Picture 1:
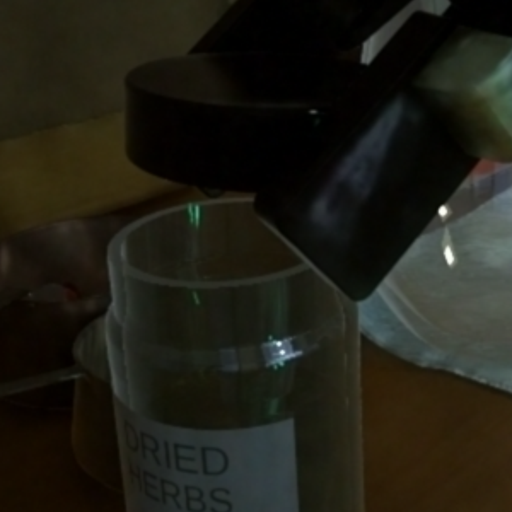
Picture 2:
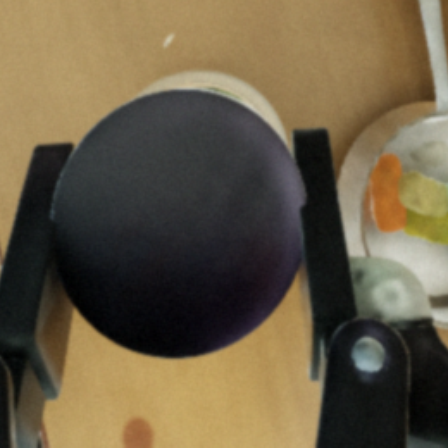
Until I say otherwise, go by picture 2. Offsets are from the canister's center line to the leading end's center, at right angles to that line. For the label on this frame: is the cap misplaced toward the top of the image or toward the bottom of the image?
Bottom

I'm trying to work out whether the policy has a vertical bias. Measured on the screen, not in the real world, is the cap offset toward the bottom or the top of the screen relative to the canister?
Bottom

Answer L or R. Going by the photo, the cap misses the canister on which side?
L

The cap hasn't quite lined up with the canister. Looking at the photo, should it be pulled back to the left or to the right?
It should be pulled back to the right.

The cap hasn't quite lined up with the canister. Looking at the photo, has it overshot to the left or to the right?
It has overshot to the left.

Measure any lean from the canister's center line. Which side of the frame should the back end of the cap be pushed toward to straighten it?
Right

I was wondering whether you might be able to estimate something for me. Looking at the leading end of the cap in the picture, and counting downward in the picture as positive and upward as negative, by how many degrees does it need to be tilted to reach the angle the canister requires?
+4°

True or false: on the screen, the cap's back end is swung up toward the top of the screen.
False
